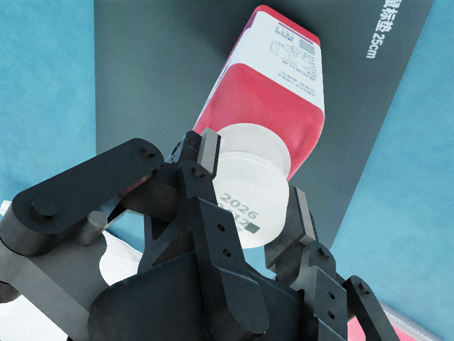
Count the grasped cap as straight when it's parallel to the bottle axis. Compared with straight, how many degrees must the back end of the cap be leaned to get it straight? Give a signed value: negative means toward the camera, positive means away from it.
-7°
